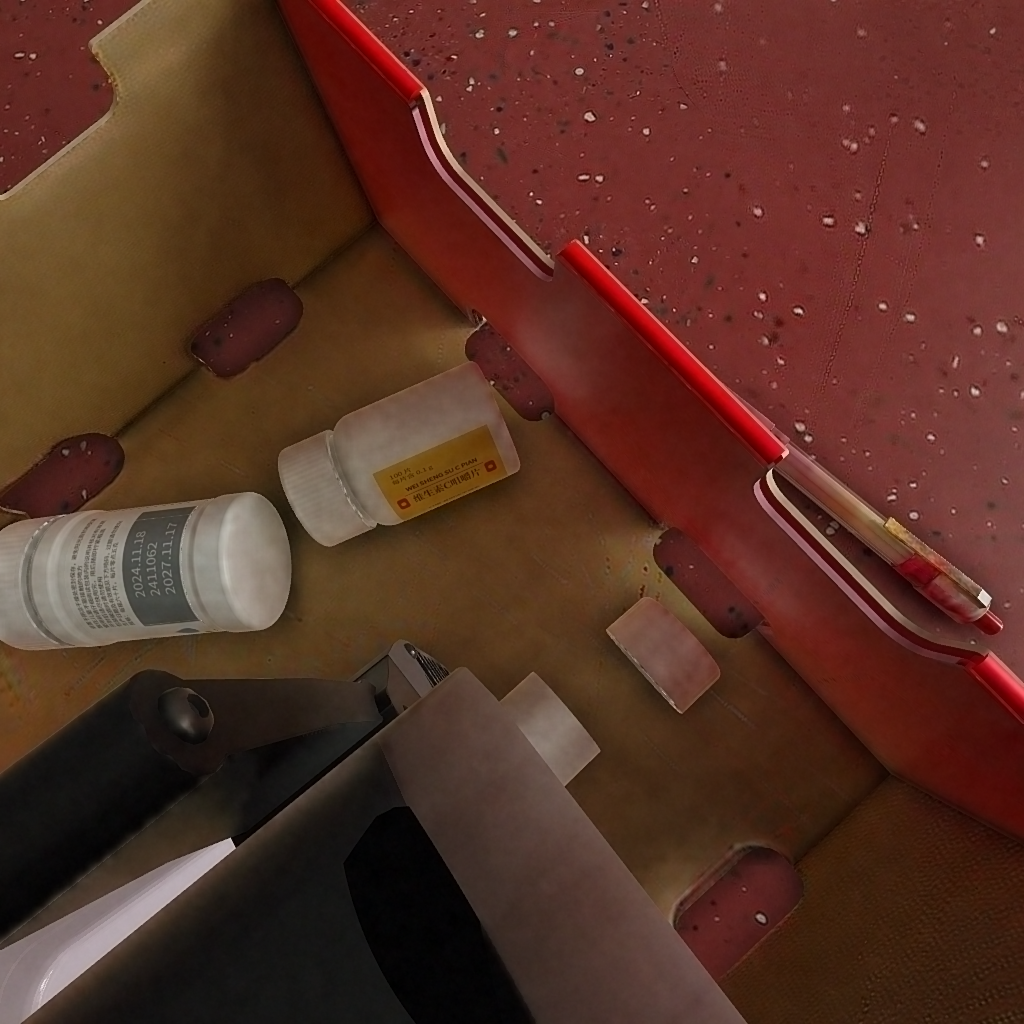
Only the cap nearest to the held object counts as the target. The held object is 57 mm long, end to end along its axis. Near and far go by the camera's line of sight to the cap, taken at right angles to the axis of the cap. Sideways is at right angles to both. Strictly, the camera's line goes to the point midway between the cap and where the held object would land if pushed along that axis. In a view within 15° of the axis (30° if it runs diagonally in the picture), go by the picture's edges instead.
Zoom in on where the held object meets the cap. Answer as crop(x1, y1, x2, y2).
crop(500, 540, 760, 800)
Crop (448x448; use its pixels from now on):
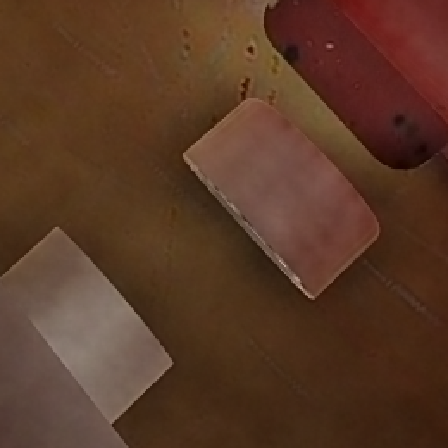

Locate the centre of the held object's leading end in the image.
(113, 293)

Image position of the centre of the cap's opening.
(245, 225)

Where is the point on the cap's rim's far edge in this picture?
(242, 226)

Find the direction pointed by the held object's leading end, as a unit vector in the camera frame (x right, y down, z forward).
[0.76, -0.62, 0.20]

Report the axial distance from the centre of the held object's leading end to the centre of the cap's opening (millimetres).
22 mm

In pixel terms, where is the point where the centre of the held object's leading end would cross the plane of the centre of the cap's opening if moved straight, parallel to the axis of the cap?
(221, 195)

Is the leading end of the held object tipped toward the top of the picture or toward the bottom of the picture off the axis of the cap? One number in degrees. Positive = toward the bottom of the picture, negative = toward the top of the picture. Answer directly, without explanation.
-1

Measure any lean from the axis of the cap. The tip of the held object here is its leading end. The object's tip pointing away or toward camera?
away

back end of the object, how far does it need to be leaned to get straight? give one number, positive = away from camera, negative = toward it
+9°
